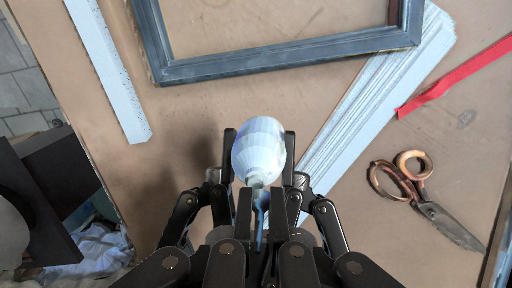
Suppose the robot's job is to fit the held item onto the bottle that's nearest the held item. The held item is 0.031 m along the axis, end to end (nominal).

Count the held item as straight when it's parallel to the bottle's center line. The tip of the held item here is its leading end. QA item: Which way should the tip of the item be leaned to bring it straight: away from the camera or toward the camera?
The tip should be leaned 11.4° away from the camera.
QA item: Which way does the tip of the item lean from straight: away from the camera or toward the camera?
The tip leans 11.4° toward the camera.
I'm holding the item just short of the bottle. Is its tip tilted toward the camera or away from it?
Toward the camera.
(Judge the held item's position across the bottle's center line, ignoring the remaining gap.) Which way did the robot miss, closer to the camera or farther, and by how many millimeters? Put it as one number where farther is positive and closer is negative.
+3 mm
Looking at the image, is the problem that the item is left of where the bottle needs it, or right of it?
It's right of it.
